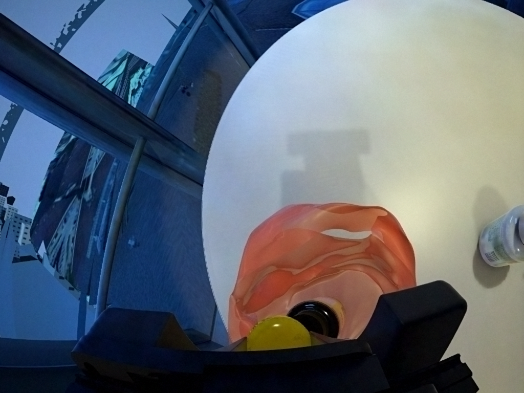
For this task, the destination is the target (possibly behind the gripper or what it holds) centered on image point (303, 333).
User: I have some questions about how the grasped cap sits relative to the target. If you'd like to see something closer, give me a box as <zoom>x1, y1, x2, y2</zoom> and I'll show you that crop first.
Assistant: <zoom>230, 253, 370, 393</zoom>
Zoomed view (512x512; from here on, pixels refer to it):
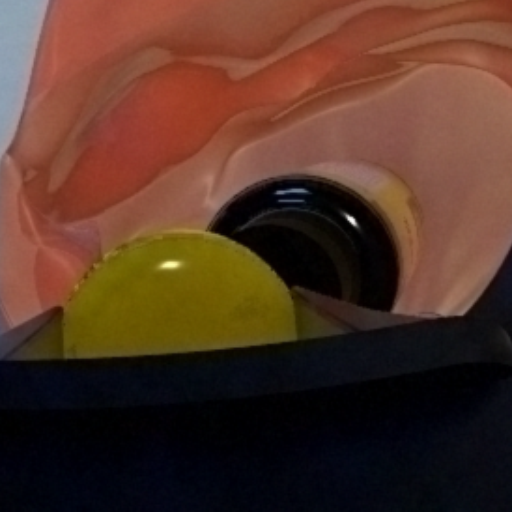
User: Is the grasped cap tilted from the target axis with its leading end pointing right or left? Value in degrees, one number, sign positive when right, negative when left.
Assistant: -21
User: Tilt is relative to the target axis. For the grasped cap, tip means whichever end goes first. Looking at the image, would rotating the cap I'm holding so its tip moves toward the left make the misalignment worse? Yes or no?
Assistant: Yes
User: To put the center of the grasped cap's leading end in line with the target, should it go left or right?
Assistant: right
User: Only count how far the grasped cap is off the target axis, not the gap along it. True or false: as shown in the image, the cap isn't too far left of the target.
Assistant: False
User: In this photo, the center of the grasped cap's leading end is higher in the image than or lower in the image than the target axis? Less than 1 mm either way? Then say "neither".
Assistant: neither
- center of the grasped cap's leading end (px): [179, 335]
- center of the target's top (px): [268, 295]
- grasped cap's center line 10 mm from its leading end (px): [180, 348]
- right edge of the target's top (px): [342, 295]
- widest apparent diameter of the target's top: 146 px
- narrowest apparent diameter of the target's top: 139 px
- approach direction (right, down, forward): [0.40, 0.33, 0.86]
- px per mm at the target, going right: 4.6
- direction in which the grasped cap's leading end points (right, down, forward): [0.05, 0.37, 0.93]
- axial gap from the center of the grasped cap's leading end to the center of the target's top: 38 mm
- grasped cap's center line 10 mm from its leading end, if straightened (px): [159, 348]
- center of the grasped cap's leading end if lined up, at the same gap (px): [214, 334]
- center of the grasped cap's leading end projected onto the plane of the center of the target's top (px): [239, 297]
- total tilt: 21°
